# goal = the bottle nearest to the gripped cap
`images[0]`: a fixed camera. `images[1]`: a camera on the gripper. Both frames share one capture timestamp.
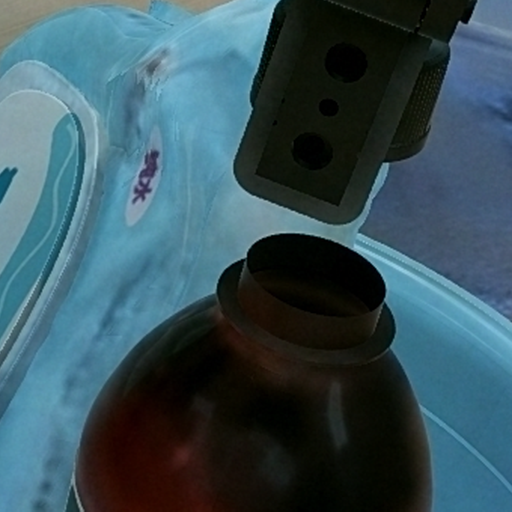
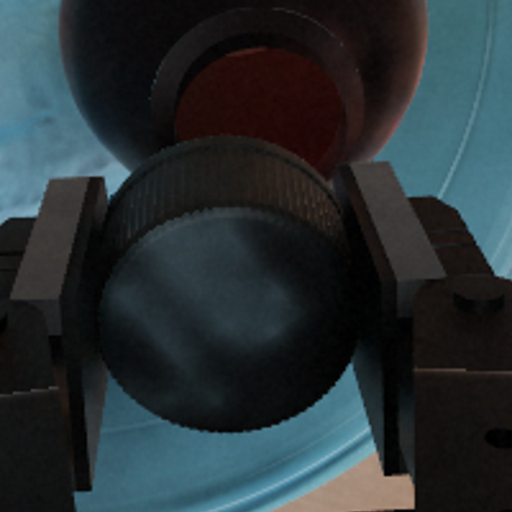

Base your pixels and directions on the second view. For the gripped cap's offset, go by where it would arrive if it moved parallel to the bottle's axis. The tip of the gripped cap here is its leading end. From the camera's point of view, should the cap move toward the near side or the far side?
Toward the near side.
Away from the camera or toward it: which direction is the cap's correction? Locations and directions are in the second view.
Toward the camera.
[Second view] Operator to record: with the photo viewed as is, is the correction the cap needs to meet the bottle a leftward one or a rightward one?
Rightward
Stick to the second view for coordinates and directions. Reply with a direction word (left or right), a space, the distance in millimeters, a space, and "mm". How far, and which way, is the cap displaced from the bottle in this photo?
left 6.7 mm
